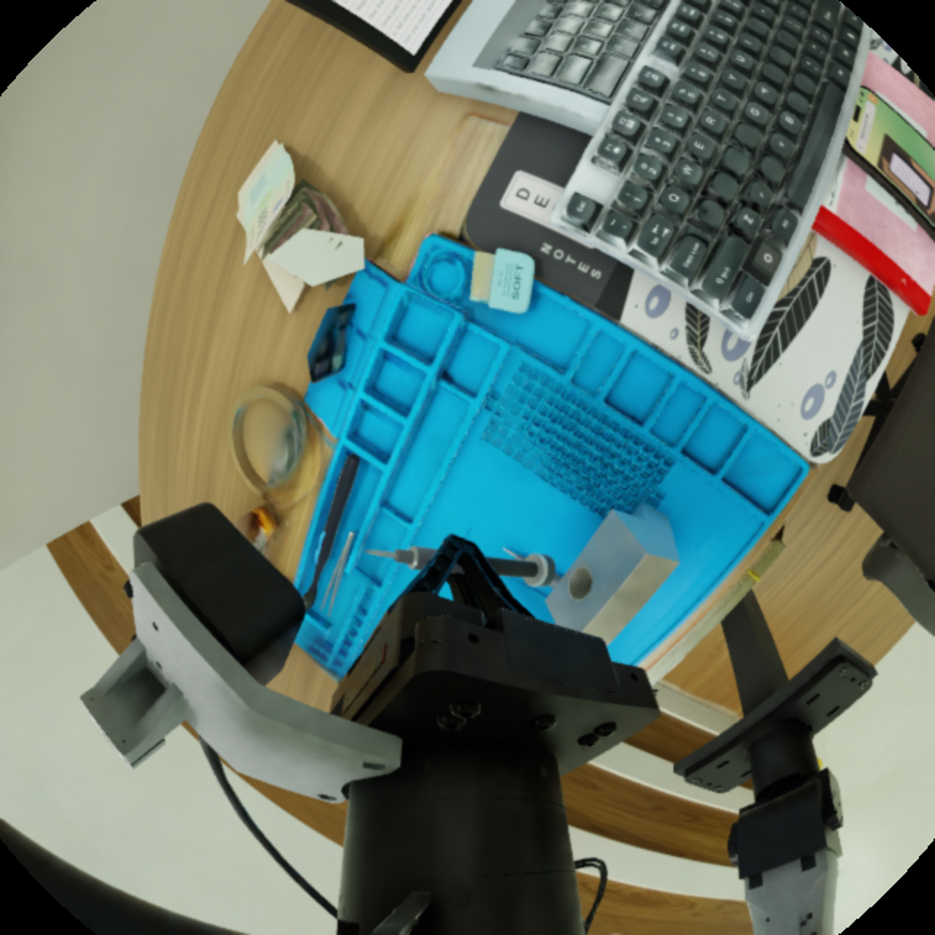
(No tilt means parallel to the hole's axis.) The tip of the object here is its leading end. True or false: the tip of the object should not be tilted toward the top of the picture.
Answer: True

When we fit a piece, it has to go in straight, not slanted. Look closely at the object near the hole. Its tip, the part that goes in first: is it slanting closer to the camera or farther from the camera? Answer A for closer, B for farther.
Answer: B

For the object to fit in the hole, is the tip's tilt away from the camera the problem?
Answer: Yes

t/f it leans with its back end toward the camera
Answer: true

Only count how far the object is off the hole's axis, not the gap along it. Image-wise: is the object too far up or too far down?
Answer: Too far up

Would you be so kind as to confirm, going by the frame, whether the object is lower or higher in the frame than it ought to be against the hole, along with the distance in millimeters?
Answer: Higher, 3.1 mm

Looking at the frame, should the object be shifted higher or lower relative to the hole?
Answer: Lower

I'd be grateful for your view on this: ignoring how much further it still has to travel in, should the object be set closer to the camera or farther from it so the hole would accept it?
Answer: farther

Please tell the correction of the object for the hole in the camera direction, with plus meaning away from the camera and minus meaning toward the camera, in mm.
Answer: +3.8 mm
